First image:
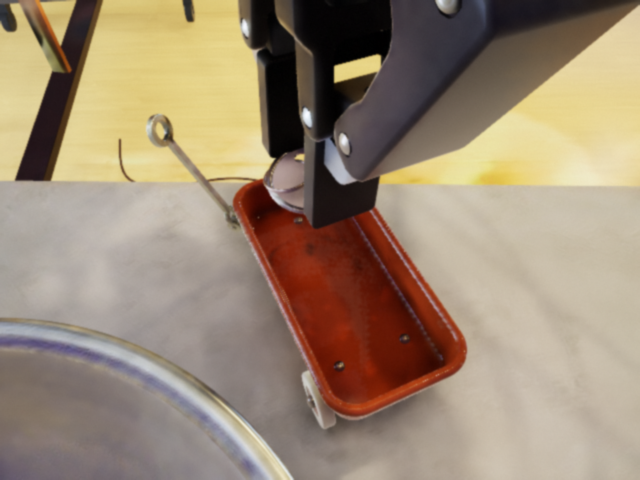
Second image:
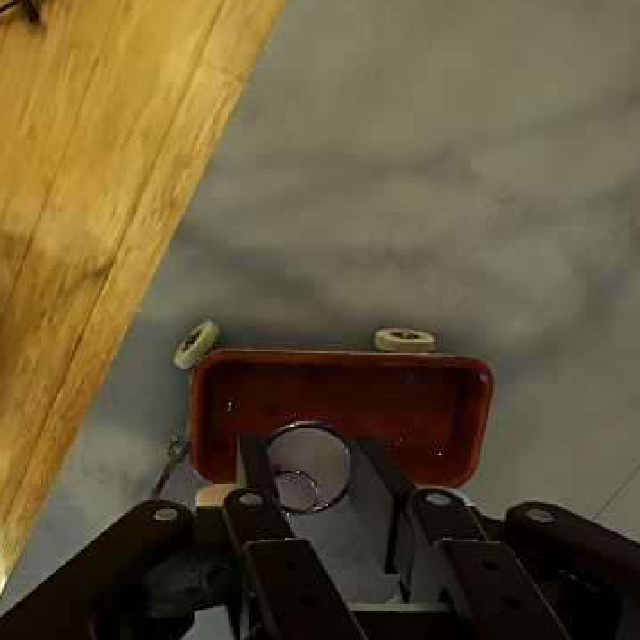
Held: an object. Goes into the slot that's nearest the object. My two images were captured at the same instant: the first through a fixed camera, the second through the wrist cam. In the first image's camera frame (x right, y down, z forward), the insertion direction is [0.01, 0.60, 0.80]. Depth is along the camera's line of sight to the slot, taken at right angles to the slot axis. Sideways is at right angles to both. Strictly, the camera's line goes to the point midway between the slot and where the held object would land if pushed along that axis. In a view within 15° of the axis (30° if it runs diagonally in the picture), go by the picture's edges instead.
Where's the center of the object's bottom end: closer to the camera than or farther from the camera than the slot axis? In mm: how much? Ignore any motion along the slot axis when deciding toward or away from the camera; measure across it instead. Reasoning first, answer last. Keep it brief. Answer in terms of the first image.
The first image: leading end at (312, 178), slot at (338, 264)
The second image: leading end at (301, 467), slot at (338, 424)
Let g be the gap along the axis, d the offset away from the first image's camera, and s the offset to the right in the first image
s ≈ -8.8 mm
In the first image it looks 27.6 mm out along the axis: 0.56 g + 0.83 d + 0.03 s = 27.6
In the second image it looks 6.1 mm out along the axis: 0.45 g - 0.74 d - 0.5 s = 6.1
Solving: g = 28.0 mm, d = 14.7 mm
Final answer: 14.7 mm farther

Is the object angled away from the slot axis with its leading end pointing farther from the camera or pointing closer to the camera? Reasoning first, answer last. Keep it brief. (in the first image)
If it were straight, the object would be seen about 43° from end-on
It's seen about 42° from end-on
Its tail end leans 43 - 42 = 1° closer to the camera, so its leading end points farther from the camera
Final answer: Farther

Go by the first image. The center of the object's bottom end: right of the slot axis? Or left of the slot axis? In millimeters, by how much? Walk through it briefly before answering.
Leading end at (312, 178), slot at (338, 264)
Gap along the axis ≈ 27.9 mm
Pushed straight in, it lands at (314, 231)
Its miss has a component of 24.8 px left
Scale that way ≈ 2.8 px/mm
Offset = 24.8 / 2.8 = 8.9 mm
Final answer: 8.9 mm left

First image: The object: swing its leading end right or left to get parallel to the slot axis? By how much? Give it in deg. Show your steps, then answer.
Leading end at (312, 178)
10 mm back along its center line: (310, 157)
If it were straight, that would be at (311, 156)
The difference has a component of 0.9 px left
At about 3.23 px/mm, that's 0.9 / 3.23 = 0.3 mm
Its tail end leans asin(0.3 / 10) = 2° that way, so its leading end points right
Final answer: 2 degrees left
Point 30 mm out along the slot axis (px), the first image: (340, 209)
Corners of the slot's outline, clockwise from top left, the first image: (234, 192), (336, 158), (469, 355), (341, 413)
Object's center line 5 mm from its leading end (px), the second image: (303, 476)
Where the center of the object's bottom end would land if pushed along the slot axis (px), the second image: (288, 428)
